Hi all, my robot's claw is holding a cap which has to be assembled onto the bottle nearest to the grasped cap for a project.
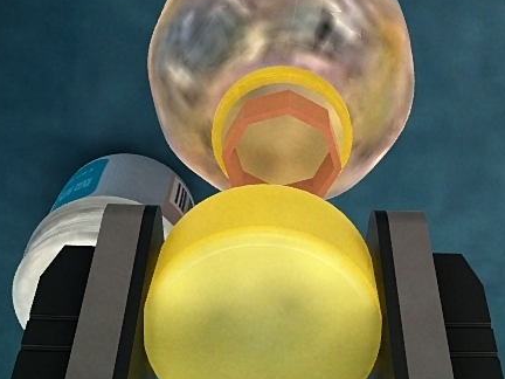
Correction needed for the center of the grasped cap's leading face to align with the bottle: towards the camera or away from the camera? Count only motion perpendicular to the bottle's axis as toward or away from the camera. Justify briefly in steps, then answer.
Leading end at (265, 277), bottle at (282, 162)
Gap along the axis ≈ 52.4 mm
Pushed straight on, it lands at (270, 125)
Its miss has a component of 36.9 px towards the camera
Scale that way ≈ 4.61 px/mm
Offset = 36.9 / 4.61 = 8.0 mm
=> Away
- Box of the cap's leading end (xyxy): [157, 180, 372, 365]
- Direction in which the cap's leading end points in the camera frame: [-0.01, -0.37, 0.93]
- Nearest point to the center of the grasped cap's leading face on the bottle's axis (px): (282, 325)
